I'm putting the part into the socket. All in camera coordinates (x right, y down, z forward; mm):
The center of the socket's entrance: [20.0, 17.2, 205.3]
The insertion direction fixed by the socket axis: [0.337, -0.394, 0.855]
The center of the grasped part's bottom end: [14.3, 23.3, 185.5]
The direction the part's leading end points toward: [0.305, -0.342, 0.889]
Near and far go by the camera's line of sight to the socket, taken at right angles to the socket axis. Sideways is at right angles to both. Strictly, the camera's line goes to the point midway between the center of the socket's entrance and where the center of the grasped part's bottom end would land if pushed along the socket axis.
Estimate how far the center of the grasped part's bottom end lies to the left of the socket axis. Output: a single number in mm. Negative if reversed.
-0.4
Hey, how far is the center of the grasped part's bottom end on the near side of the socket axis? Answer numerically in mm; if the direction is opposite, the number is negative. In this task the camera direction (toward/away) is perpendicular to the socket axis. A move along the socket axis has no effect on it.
3.1
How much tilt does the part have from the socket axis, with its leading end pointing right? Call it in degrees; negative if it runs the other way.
0
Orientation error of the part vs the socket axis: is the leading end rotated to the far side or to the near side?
far side
